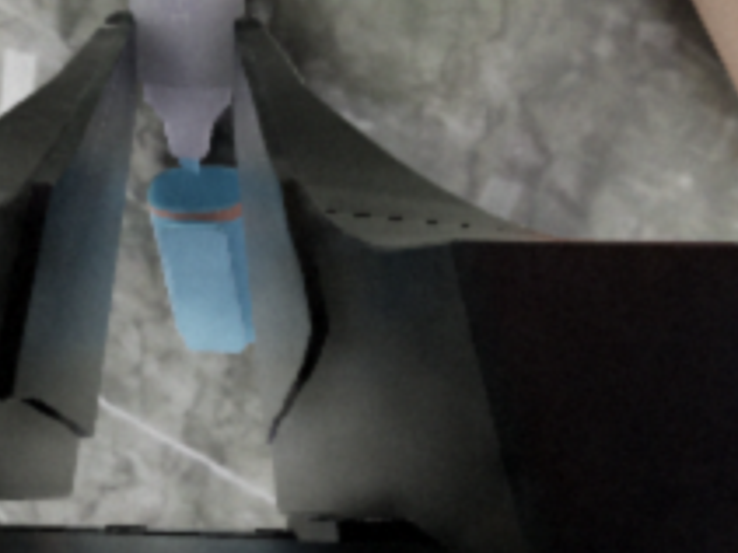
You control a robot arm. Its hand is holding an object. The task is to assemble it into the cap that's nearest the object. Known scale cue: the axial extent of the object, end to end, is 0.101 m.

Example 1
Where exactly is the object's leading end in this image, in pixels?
[193, 170]
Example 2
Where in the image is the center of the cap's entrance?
[196, 187]
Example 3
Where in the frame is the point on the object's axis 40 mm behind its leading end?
[190, 18]
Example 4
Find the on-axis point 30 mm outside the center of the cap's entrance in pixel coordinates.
[175, 78]
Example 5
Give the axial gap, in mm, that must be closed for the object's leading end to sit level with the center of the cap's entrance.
5.1 mm
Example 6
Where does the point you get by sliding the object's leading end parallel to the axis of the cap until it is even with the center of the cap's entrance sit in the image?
[196, 188]
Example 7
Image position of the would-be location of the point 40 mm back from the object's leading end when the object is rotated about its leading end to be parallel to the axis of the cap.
[163, 17]
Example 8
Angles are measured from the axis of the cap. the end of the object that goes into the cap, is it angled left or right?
left
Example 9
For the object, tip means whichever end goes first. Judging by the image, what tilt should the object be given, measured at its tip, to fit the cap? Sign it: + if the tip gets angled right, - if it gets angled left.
8°
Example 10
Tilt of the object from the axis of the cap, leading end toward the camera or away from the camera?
Away
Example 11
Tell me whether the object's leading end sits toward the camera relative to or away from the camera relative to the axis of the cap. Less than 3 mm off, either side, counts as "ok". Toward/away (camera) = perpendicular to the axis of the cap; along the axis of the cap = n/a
ok
